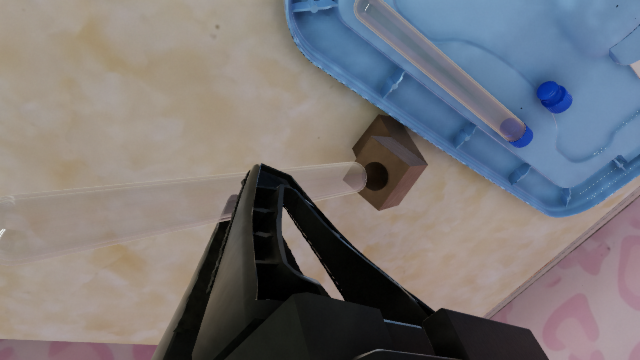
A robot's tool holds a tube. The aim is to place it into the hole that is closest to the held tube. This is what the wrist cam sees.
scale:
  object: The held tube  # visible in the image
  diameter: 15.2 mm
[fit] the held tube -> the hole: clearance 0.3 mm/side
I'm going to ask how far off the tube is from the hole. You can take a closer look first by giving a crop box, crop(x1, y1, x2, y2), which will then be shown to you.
crop(280, 120, 430, 270)
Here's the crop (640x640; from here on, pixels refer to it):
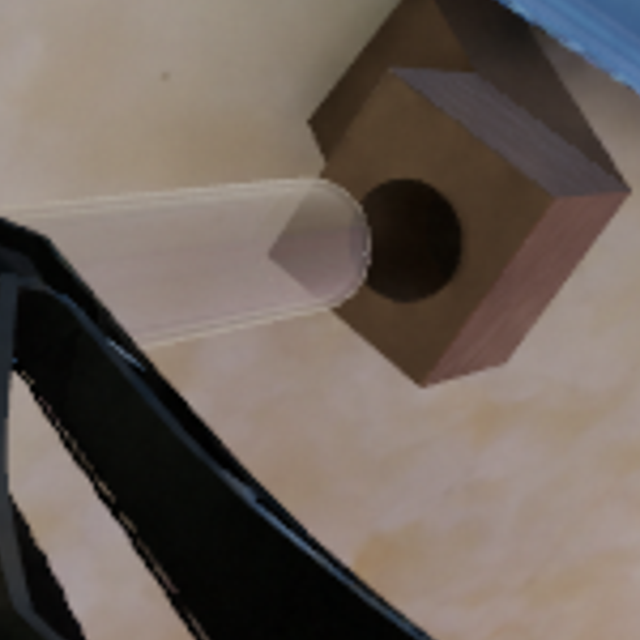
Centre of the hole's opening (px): (404, 240)
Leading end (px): (311, 244)
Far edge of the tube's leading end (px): (253, 251)
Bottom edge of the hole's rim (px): (411, 302)
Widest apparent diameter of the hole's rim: 124 px
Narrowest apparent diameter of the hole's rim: 113 px
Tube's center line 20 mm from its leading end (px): (222, 258)
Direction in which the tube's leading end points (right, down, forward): [0.53, -0.08, 0.84]
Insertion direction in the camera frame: [0.53, -0.06, 0.84]
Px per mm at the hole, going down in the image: 7.8
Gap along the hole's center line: 28 mm
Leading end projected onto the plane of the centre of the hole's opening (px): (415, 232)
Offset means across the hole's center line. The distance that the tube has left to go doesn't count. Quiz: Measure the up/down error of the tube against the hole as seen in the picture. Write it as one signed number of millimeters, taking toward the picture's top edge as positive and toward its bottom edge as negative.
+1 mm
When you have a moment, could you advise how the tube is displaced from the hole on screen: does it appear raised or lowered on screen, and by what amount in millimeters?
Raised, 1 mm
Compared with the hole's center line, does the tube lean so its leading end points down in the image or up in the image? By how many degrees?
Up, 1°
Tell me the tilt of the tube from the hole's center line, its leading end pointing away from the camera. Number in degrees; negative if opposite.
0
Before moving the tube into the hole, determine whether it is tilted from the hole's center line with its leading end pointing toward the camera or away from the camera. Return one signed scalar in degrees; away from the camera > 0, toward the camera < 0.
0
